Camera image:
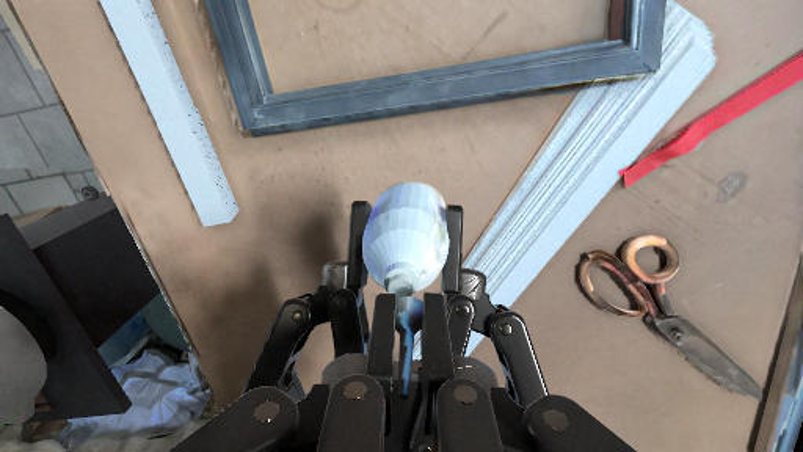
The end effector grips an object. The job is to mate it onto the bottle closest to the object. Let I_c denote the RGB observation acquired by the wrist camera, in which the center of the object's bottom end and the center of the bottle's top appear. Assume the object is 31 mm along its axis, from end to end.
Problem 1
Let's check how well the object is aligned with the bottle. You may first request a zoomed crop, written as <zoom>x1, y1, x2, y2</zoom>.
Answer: <zoom>320, 230, 510, 420</zoom>
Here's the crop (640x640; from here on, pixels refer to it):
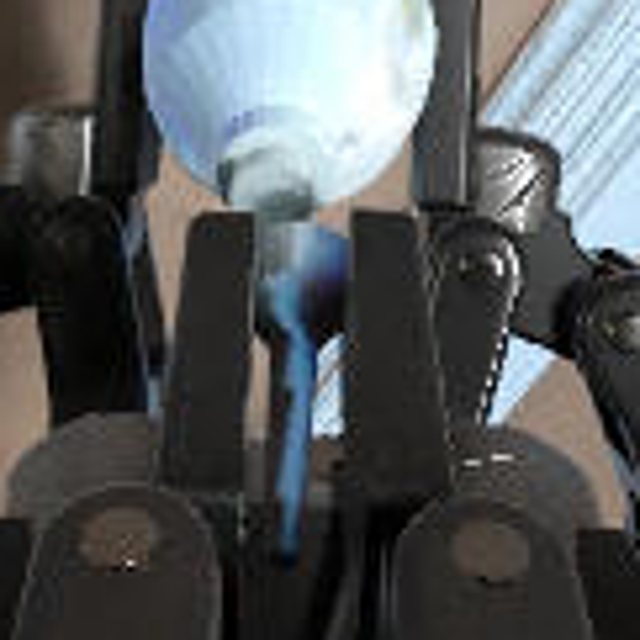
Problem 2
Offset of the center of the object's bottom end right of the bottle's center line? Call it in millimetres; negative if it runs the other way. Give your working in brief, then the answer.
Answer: Leading end at (298, 266), bottle at (272, 199)
Gap along the axis ≈ 6.9 mm
Pushed straight on, it lands at (302, 227)
Its miss has a component of 32.4 px right
Scale that way ≈ 9.43 px/mm
Offset = 32.4 / 9.43 = 3.4 mm
Answer: 3.4
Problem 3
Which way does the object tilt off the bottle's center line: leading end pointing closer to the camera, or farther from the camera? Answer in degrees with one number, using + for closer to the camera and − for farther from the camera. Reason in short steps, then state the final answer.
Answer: Leading end at (298, 266)
30 mm back along its center line: (280, 540)
If it were straight, that would be at (281, 492)
The difference has a component of 53.7 px farther from the camera
At about 9.05 px/mm, that's 53.7 / 9.05 = 5.9 mm
Its tail end leans asin(5.9 / 30) = 11° that way, so its leading end points closer to the camera
Answer: 11
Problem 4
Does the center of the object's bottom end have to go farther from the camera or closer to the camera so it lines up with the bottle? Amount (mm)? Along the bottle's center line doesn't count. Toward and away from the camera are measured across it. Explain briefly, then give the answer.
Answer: Leading end at (298, 266), bottle at (272, 199)
Gap along the axis ≈ 6.9 mm
Pushed straight on, it lands at (302, 227)
Its miss has a component of 24.7 px farther from the camera
Scale that way ≈ 7.9 px/mm
Offset = 24.7 / 7.9 = 3.1 mm
Answer: Closer, 3.1 mm
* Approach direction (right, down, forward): [0.06, -0.41, 0.91]
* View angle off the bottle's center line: 34 deg
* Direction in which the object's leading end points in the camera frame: [0.07, -0.58, 0.81]
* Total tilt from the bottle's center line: 11 deg
